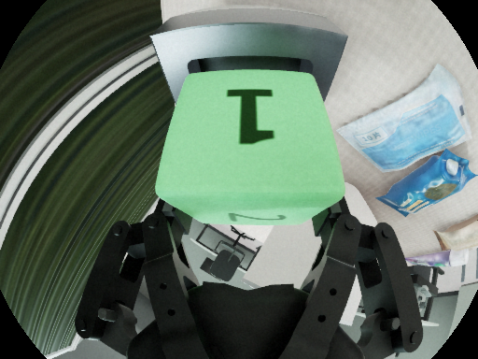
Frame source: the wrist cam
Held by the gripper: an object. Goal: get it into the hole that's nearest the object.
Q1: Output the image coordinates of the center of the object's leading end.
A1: (251, 110)
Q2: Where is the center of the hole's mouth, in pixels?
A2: (252, 102)
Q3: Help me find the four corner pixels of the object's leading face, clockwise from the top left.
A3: (186, 72), (316, 72), (293, 140), (209, 139)
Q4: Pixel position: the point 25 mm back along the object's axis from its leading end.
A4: (252, 140)
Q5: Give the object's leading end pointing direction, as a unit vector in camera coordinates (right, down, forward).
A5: [0.03, -0.93, 0.37]
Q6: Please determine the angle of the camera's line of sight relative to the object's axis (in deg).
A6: 47
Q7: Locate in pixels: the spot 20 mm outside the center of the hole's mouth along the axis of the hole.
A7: (252, 123)
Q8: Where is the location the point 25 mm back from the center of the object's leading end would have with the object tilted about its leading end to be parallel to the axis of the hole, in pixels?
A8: (252, 139)
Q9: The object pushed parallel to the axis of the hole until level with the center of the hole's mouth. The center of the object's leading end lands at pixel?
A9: (251, 105)
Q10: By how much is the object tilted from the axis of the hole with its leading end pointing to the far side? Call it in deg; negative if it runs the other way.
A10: -2
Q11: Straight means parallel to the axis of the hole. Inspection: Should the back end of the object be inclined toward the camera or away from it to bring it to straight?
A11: The back end should be inclined 2° toward the camera.
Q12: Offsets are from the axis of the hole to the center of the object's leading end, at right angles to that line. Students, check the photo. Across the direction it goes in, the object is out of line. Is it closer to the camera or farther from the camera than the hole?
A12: Farther
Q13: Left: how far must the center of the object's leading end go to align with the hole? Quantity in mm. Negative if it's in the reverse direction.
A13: 0
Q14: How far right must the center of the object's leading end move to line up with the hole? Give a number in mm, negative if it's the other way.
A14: 0
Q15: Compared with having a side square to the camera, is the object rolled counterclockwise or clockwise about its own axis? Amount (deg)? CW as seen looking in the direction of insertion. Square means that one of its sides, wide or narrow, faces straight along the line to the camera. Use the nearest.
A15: 1 degree clockwise
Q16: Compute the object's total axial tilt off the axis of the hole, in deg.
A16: 3
